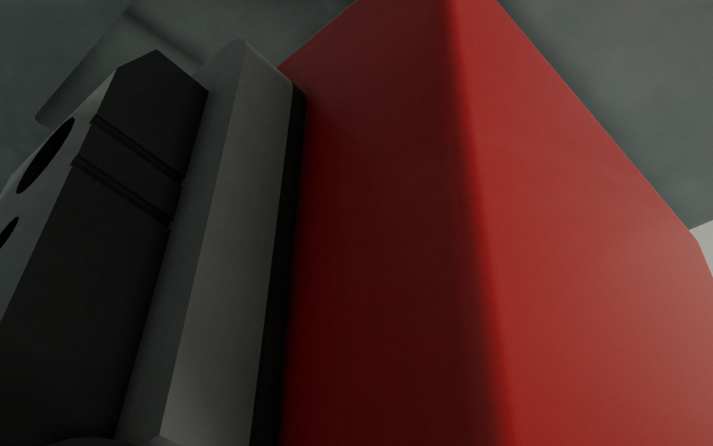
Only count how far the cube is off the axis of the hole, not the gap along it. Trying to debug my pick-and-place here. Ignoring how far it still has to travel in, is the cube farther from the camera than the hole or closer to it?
Closer
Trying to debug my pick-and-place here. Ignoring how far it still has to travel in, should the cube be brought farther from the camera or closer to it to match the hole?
Farther
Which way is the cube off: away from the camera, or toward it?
toward
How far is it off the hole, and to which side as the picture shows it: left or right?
13.6 mm to the right
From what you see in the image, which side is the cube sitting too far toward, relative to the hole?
The right
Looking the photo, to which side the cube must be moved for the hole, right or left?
Left
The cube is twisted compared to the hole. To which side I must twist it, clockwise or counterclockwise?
Counterclockwise
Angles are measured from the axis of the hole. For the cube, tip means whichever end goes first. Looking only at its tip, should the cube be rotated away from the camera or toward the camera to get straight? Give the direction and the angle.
Toward the camera, 9°
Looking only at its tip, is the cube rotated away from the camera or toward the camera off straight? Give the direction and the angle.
Away from the camera, 9°
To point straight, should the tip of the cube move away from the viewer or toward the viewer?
toward
